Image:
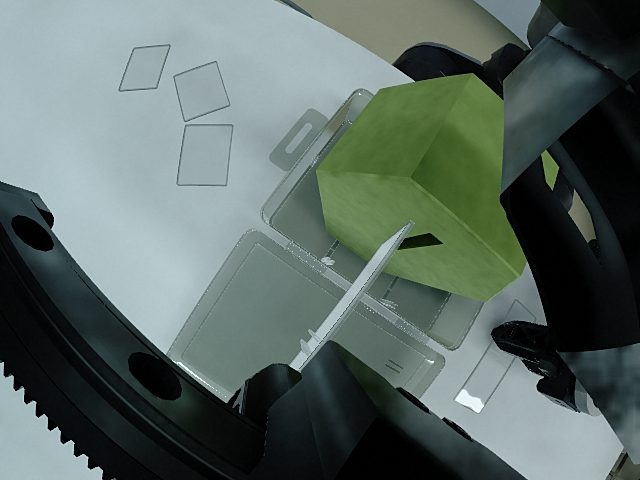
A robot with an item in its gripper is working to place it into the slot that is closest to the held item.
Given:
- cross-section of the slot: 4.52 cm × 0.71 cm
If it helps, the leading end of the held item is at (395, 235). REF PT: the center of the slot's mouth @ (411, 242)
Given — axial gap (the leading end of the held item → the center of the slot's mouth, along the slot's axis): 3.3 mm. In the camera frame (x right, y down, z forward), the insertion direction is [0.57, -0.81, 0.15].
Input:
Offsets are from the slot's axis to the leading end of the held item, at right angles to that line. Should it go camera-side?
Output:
No.
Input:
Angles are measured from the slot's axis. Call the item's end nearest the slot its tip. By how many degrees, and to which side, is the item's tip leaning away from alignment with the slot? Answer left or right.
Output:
3 degrees, right
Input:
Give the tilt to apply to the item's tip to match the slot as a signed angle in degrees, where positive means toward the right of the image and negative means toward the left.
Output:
-3°
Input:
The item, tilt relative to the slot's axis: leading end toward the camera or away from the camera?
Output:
away
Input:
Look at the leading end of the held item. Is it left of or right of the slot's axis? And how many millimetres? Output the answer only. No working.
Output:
left, 7.5 mm
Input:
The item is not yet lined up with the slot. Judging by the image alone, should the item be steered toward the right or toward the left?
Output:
Toward the right
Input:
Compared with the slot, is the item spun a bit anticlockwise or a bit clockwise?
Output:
anticlockwise
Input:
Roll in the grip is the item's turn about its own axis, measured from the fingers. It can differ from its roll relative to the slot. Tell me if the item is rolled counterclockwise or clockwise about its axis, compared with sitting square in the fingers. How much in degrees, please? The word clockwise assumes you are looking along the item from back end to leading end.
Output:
counterclockwise, 8°
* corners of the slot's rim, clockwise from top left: (386, 241), (430, 232), (443, 243), (397, 250)
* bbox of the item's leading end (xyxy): [380, 219, 415, 247]
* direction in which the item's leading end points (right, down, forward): [0.61, -0.76, 0.23]
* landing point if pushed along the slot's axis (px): (399, 229)
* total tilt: 6°
